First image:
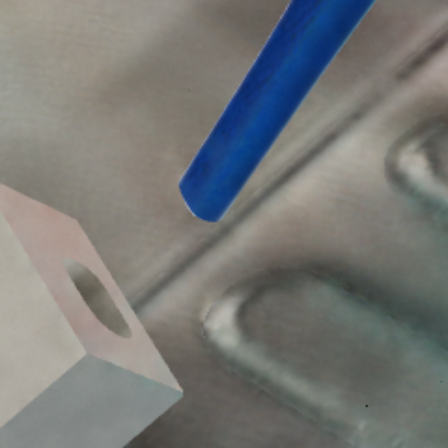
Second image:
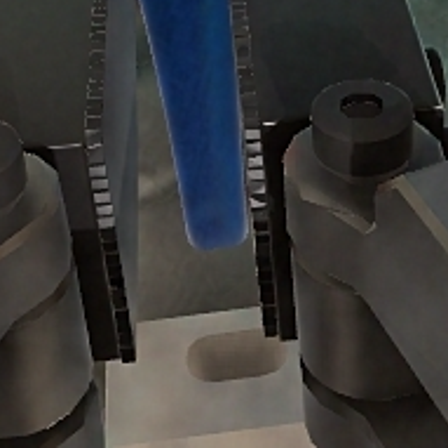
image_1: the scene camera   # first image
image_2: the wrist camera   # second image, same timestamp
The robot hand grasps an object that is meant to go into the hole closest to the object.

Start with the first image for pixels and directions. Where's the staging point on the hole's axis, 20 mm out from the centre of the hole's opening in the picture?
x=194, y=213
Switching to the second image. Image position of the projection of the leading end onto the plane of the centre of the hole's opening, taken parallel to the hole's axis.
x=234, y=357
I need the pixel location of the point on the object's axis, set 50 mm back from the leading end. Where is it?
x=188, y=18
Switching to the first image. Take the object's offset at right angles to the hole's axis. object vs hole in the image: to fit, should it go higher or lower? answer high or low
low
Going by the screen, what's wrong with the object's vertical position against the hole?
It's high
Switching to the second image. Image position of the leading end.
x=218, y=237
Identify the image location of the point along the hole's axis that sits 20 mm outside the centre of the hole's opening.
x=221, y=240
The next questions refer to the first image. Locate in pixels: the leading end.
x=196, y=206
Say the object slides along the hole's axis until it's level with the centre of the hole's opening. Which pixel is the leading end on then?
x=93, y=295
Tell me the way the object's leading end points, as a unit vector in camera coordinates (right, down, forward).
[-0.46, 0.67, 0.58]
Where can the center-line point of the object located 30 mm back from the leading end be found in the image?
x=287, y=65
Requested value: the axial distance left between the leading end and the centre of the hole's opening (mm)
21 mm
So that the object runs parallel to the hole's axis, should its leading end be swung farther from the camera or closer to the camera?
closer
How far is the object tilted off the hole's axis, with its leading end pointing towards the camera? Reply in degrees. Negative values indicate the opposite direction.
-24
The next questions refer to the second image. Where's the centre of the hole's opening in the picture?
x=236, y=354
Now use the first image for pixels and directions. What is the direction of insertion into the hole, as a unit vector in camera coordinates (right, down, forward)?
[-0.75, 0.63, 0.20]
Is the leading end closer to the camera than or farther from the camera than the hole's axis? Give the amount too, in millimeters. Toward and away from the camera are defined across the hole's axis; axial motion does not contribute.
0 mm
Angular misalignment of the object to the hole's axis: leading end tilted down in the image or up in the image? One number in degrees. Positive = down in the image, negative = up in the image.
13
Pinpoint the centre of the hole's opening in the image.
x=97, y=297
